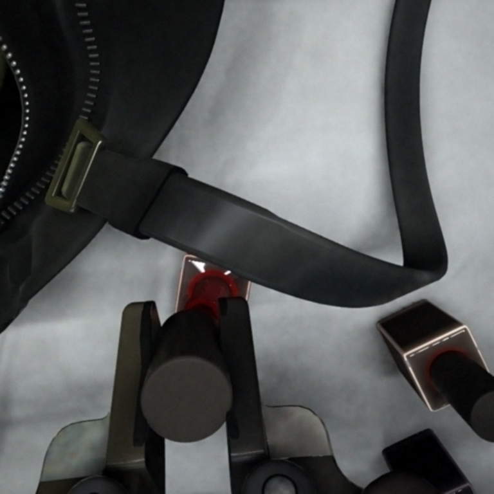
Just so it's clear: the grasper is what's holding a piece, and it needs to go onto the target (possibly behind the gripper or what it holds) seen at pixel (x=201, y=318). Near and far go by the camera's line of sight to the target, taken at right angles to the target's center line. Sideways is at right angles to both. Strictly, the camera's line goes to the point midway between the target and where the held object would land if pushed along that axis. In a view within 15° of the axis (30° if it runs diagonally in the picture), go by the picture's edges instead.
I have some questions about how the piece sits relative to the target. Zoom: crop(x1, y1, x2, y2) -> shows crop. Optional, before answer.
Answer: crop(90, 260, 260, 430)
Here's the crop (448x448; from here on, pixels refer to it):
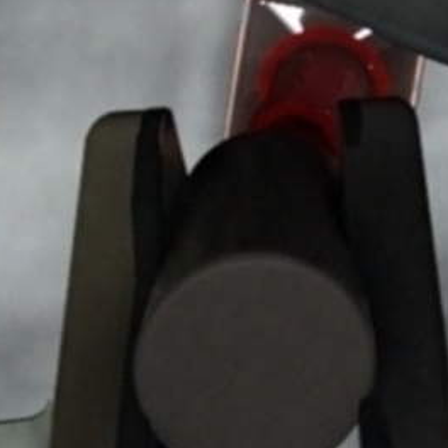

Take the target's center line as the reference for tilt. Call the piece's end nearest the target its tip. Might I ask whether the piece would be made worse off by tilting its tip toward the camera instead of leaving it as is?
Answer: No

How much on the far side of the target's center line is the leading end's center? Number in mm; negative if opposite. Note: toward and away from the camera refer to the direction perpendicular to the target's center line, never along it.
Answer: 0.0

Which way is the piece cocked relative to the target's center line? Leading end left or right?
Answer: left

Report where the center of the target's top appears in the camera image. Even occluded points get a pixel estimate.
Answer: [293, 154]

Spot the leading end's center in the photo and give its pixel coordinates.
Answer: [266, 212]

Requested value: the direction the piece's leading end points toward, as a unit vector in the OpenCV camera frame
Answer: [-0.10, -0.12, 0.99]

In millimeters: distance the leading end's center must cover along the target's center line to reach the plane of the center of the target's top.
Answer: 20.7 mm

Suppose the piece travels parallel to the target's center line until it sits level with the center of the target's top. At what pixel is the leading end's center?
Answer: [293, 154]

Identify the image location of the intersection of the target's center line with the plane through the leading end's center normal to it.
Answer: [266, 212]
